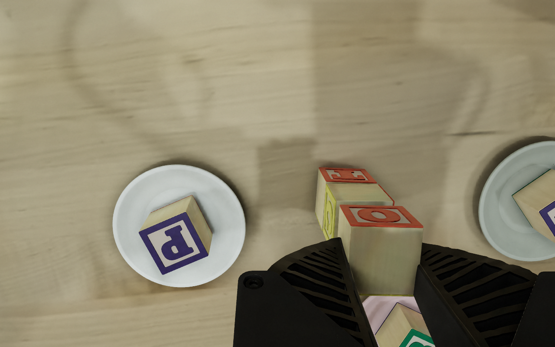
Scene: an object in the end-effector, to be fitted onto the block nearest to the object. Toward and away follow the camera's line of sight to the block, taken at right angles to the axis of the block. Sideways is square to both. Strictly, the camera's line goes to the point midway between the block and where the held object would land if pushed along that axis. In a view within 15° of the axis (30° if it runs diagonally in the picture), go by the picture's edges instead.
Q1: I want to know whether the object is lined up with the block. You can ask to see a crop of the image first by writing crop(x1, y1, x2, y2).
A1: crop(280, 160, 410, 290)
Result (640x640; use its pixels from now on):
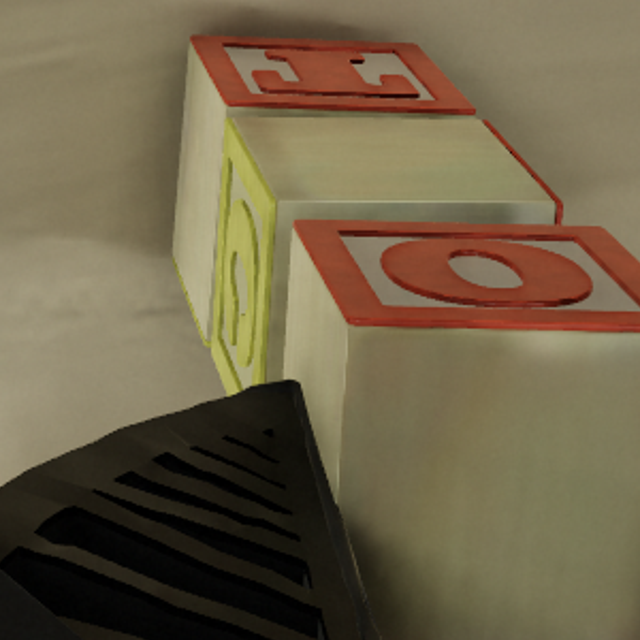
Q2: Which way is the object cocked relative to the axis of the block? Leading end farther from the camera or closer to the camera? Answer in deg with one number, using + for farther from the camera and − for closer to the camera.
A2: 4.4
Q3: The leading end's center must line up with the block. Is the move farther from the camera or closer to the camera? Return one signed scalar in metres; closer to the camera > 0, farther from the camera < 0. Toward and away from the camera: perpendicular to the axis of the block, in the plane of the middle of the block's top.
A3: -0.004
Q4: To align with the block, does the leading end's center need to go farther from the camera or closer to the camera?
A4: Farther
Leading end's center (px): [436, 376]
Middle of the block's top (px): [408, 334]
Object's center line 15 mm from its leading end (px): [473, 435]
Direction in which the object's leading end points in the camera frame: [-0.02, -0.21, 0.98]
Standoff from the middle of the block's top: 0.019 m
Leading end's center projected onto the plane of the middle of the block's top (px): [389, 300]
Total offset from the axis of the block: 0.004 m
